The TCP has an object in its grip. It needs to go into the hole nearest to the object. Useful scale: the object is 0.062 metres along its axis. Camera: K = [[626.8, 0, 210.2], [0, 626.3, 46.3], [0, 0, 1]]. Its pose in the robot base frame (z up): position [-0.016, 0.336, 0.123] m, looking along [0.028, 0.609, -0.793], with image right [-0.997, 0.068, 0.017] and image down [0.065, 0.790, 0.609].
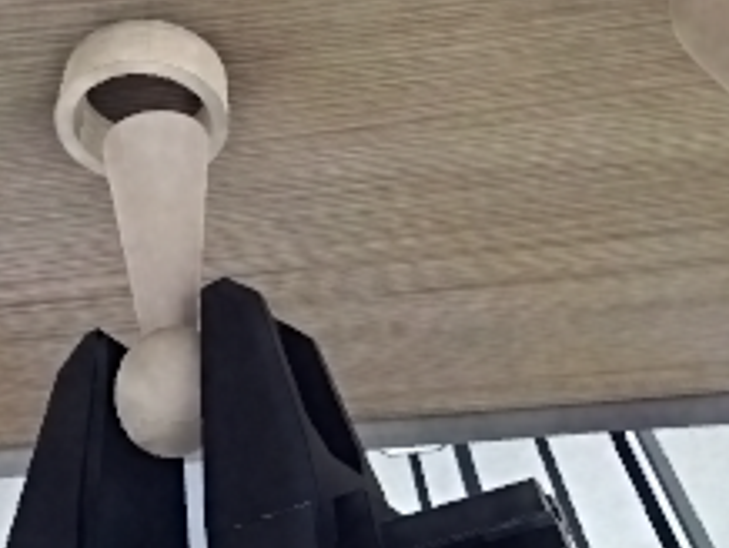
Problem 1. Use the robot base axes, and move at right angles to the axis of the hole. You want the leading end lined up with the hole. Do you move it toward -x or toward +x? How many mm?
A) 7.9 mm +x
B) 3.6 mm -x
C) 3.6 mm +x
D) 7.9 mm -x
C
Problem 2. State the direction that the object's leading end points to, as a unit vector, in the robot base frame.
[0.09, -0.12, -0.99]
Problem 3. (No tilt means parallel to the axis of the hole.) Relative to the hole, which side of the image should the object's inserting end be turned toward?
Right
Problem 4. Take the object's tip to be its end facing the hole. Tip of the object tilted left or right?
Left
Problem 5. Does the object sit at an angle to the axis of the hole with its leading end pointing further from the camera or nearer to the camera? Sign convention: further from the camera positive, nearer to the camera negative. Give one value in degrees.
-6
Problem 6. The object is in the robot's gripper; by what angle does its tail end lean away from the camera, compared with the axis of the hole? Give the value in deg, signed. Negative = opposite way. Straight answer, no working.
6
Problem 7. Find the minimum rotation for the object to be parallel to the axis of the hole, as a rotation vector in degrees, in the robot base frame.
[7, 5, 0]
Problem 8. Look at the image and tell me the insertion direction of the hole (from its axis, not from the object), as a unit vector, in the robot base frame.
[0.00, 0.00, -1.00]
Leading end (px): (156, 143)
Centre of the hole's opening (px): (142, 127)
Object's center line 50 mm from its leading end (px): (172, 375)
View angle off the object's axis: 53 degrees
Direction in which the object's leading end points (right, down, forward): [-0.12, -0.69, 0.71]
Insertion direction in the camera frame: [-0.02, -0.61, 0.79]
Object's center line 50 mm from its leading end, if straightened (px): (140, 363)
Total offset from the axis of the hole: 3.6 mm
